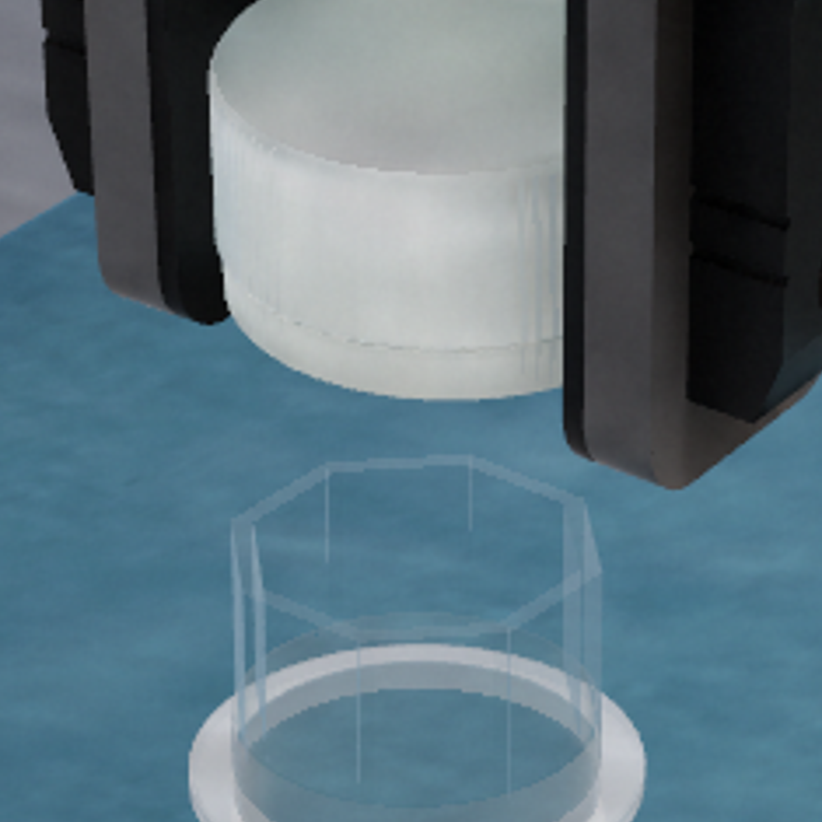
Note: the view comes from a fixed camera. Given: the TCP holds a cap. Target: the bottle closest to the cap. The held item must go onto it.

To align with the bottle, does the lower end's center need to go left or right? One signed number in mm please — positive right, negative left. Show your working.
Lower end at (461, 280), bottle at (415, 546)
Gap along the axis ≈ 24.0 mm
Pushed straight on, it lands at (463, 600)
Its miss has a component of 47.7 px right
Scale that way ≈ 15.0 px/mm
Offset = 47.7 / 15.0 = 3.2 mm
=> -3.2
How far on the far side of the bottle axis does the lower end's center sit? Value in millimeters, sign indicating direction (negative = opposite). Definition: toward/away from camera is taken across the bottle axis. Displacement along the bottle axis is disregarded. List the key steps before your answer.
Lower end at (461, 280), bottle at (415, 546)
Gap along the axis ≈ 24.0 mm
Pushed straight on, it lands at (463, 600)
Its miss has a component of 54.6 px toward the camera
Scale that way ≈ 7.63 px/mm
Offset = 54.6 / 7.63 = 7.2 mm
=> -7.2
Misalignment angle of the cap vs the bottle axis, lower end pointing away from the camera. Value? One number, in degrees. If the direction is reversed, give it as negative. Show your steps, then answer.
Lower end at (461, 280)
10 mm back along its center line: (457, 144)
If it were straight, that would be at (460, 142)
The difference has a component of 2.3 px toward the camera
At about 7.08 px/mm, that's 2.3 / 7.08 = 0.3 mm
Its back end leans asin(0.3 / 10) = 2° that way, so its lower end points away from the camera
=> 2
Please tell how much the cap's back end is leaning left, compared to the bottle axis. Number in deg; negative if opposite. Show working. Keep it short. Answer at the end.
Lower end at (461, 280)
10 mm back along its center line: (457, 144)
If it were straight, that would be at (460, 142)
The difference has a component of 3.4 px left
At about 15.69 px/mm, that's 3.4 / 15.69 = 0.2 mm
Its back end leans asin(0.2 / 10) = 1° that way, so its lower end points right
=> 1
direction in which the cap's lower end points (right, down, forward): [0.00, 0.86, 0.50]
